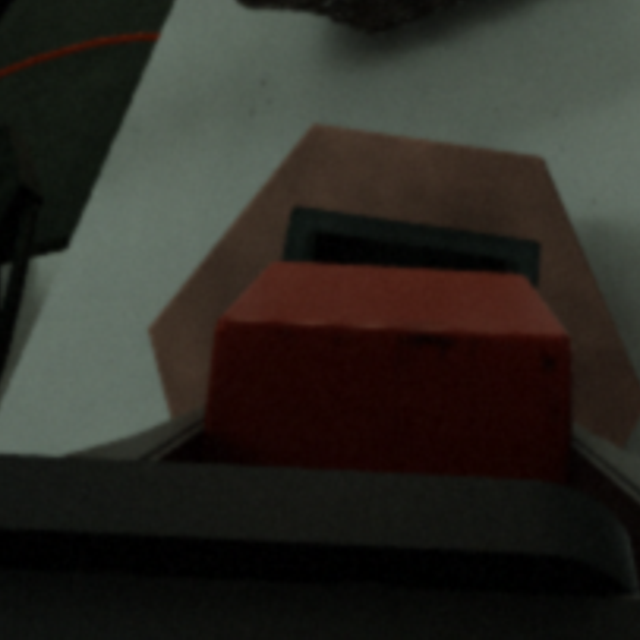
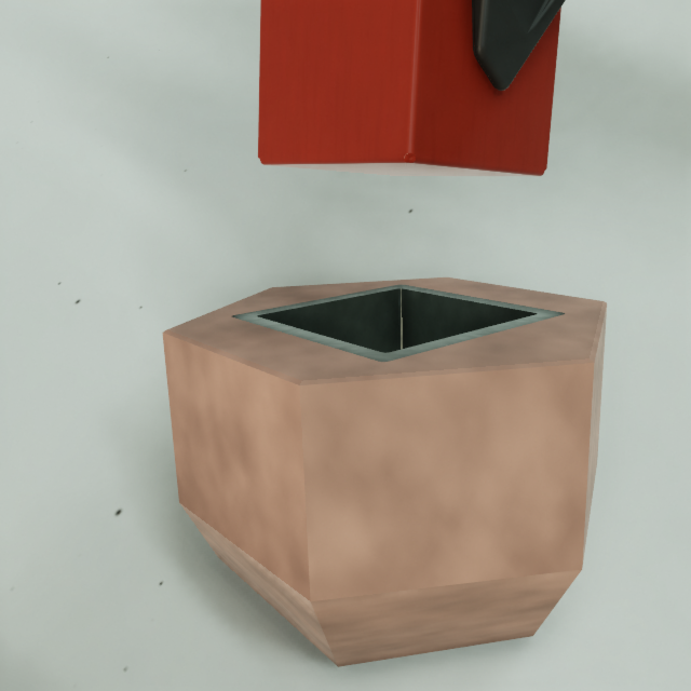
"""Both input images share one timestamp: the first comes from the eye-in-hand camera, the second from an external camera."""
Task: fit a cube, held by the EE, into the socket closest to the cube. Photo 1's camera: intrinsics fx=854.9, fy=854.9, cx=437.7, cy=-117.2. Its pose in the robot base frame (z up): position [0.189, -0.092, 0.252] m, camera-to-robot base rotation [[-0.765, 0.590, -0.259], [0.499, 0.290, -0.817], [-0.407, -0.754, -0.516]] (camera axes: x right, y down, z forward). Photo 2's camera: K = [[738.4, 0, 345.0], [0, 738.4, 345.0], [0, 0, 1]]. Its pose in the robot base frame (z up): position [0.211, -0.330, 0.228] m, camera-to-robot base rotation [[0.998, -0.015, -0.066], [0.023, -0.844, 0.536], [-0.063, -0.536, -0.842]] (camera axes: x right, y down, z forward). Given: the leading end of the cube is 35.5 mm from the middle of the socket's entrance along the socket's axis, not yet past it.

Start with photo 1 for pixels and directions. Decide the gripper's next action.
Swing the cube's back end 6 degrees toward the top of the picture, pivoting on its leading end. Roll it 5 degrees clockwise, as seen from its back end. Move the cube 1.0 mm right and 2.3 mm toward the top of the picture. Then push it straight in.
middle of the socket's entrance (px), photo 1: (397, 366)
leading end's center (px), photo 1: (389, 412)
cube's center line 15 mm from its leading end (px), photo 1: (388, 442)
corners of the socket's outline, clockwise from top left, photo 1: (308, 229), (519, 260), (495, 518), (263, 482)
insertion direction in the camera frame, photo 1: [-0.04, 0.36, 0.93]
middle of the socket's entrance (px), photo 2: (394, 314)
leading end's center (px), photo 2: (401, 170)
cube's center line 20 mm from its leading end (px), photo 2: (406, 84)
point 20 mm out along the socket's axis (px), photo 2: (393, 235)
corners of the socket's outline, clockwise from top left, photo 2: (255, 315), (400, 288), (539, 313), (385, 353)
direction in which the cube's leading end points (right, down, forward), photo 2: [-0.04, 0.98, 0.19]
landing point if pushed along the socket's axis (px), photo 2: (403, 313)
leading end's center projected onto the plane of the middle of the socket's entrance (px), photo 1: (392, 378)
